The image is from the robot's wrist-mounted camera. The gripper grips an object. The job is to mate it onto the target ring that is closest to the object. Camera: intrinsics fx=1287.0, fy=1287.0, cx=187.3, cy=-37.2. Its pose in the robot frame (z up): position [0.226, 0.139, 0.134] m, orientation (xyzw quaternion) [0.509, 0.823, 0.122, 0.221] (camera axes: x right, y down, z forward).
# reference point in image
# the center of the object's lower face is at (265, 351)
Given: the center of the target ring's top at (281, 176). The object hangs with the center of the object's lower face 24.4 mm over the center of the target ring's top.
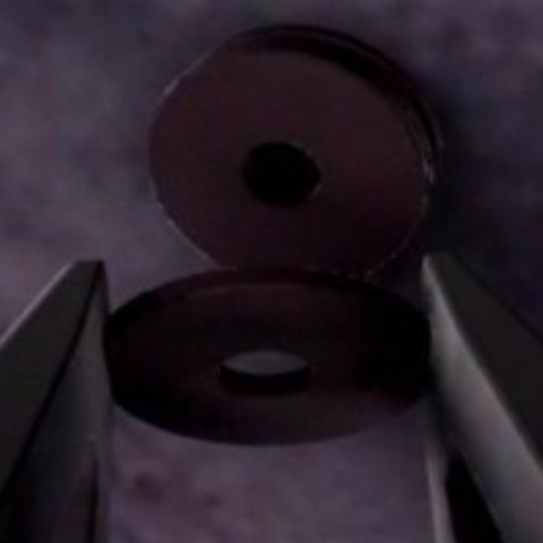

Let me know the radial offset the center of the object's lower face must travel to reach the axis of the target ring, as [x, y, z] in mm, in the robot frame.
[0.3, -3.1, 0.0]
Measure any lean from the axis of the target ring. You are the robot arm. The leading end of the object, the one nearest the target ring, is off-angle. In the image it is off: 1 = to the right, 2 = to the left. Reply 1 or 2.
2
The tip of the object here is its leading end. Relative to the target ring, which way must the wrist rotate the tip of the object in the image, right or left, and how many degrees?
Right, 16 degrees
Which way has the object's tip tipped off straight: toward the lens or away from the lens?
Toward the lens, by 18°.
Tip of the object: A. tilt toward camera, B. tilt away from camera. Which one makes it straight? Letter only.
B
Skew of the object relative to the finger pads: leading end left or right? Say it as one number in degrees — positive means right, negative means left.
0
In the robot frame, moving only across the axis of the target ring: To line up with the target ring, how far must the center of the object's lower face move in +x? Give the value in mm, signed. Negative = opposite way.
0
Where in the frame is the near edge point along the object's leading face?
(309, 264)
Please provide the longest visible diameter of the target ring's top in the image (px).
285
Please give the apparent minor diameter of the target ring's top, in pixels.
229
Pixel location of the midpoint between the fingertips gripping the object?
(263, 312)
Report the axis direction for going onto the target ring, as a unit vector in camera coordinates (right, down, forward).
[0.24, -0.43, 0.87]
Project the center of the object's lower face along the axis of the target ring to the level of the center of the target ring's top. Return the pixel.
(309, 188)
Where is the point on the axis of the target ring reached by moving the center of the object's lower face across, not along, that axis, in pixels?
(232, 337)
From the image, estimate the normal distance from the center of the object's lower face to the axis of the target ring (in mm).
3
